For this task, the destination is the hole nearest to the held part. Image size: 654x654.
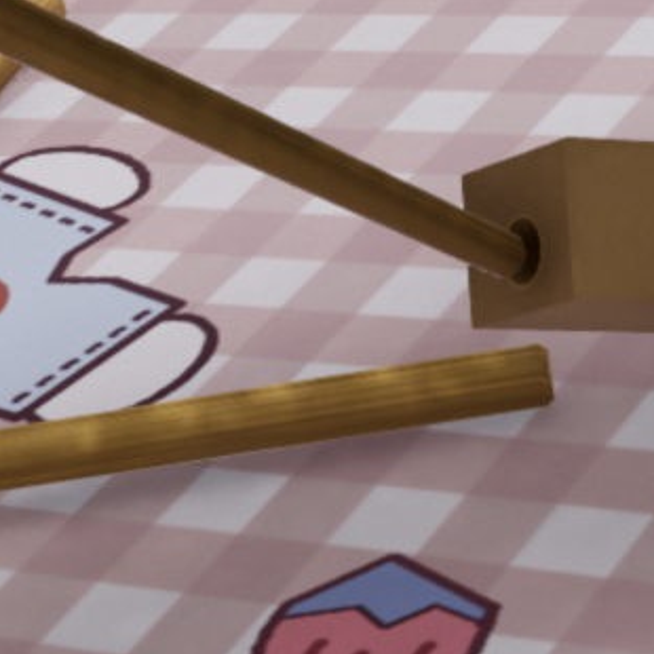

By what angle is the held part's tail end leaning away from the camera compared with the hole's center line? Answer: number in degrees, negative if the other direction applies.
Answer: -5

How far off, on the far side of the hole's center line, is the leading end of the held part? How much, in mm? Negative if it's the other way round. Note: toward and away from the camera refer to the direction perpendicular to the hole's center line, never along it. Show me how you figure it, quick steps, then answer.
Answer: Leading end at [514, 259], hole at [522, 251]
Gap along the axis ≈ 2.0 mm
Pushed straight in, it lands at [529, 260]
Its miss has a component of 7.8 px nearer to the camera
Scale that way ≈ 4.93 px/mm
Offset = 7.8 / 4.93 = 1.6 mm
=> -1.6

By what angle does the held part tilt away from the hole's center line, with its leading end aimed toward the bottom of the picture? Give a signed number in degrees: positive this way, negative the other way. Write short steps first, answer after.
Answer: Leading end at [514, 259]
50 mm back along its center line: [156, 93]
If it were straight, that would be at [108, 245]
The difference has a component of 153.1 px toward the top of the picture
At about 9.69 px/mm, that's 153.1 / 9.69 = 15.8 mm
Its tail end leans asin(15.8 / 50) = 18° that way, so its leading end points toward the bottom of the picture
=> 18
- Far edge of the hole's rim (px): [503, 250]
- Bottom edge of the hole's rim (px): [520, 285]
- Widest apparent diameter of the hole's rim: 68 px
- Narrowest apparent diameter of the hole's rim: 37 px
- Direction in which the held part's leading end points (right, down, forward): [0.78, 0.36, 0.52]
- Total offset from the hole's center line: 1.9 mm
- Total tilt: 19°
